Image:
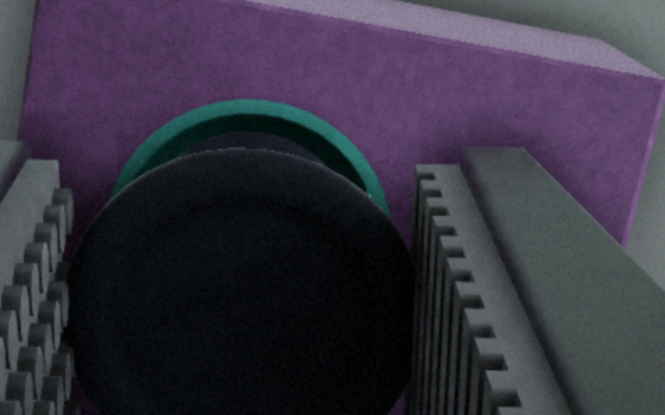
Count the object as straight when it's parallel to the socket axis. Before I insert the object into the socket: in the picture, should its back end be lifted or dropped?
Lifted
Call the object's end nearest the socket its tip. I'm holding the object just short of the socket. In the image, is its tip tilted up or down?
Up
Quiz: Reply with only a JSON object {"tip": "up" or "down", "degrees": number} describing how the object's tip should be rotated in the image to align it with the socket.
{"tip": "down", "degrees": 9}
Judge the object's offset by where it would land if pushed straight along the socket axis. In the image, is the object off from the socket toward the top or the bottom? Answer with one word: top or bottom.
top
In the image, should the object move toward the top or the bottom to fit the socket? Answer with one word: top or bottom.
bottom
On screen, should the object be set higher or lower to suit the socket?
lower
